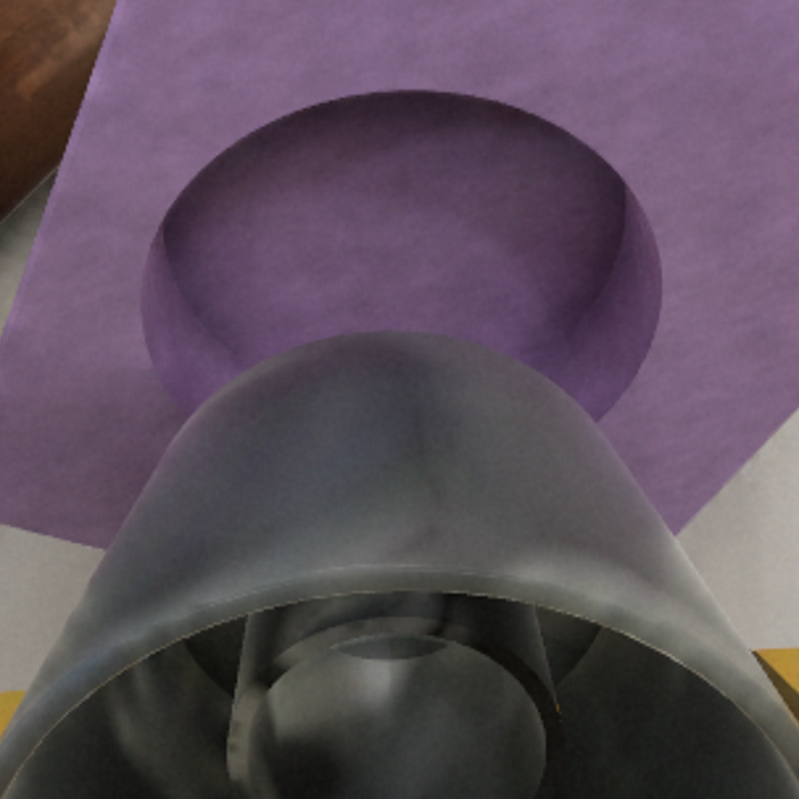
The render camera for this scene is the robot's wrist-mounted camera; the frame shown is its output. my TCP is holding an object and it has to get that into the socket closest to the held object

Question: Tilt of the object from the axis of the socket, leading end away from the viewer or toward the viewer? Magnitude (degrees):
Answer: 16° away
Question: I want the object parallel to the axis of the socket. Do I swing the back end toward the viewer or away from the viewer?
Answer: away
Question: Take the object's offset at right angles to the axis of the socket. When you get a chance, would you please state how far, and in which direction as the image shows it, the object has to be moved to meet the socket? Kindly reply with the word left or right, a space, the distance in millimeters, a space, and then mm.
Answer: right 3.2 mm
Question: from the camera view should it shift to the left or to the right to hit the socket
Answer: to the right
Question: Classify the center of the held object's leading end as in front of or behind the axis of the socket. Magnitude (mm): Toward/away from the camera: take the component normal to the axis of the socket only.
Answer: 14.9 mm behind
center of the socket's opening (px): (402, 322)
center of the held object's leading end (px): (388, 548)
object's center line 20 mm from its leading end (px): (393, 688)
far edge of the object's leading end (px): (402, 741)
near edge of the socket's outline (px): (389, 90)
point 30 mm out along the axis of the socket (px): (421, 541)
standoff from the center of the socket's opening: 18.9 mm
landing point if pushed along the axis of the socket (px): (382, 419)
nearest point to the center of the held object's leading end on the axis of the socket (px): (413, 448)
